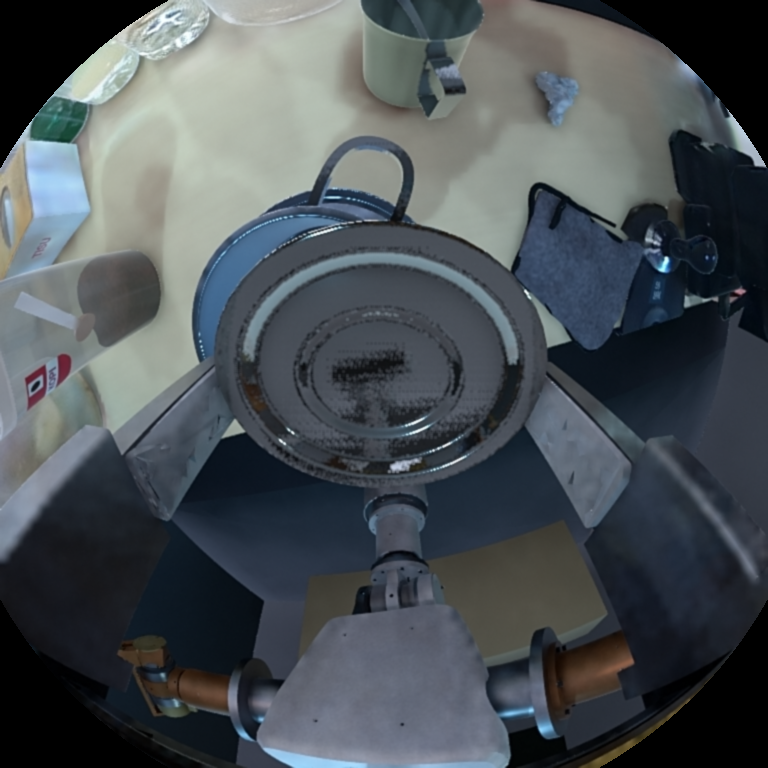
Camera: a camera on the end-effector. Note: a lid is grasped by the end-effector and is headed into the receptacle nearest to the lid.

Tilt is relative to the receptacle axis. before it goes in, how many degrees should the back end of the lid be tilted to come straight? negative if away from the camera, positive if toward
+13°

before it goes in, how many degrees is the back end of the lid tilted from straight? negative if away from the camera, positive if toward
-13°

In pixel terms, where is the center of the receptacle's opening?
(303, 341)

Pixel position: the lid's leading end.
(380, 379)

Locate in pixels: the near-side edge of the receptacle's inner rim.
(338, 220)

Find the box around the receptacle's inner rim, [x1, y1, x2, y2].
[199, 217, 425, 438]

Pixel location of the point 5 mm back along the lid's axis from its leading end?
(379, 393)

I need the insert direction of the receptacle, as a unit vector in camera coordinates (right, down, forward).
[-0.02, -0.46, 0.89]

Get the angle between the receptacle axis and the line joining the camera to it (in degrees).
23°

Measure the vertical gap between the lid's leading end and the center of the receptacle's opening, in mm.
12.2 mm

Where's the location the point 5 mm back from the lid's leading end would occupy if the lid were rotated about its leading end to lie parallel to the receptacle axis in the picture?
(380, 389)

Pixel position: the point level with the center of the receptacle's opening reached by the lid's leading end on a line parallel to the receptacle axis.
(379, 359)

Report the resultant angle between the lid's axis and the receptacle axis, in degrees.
14°
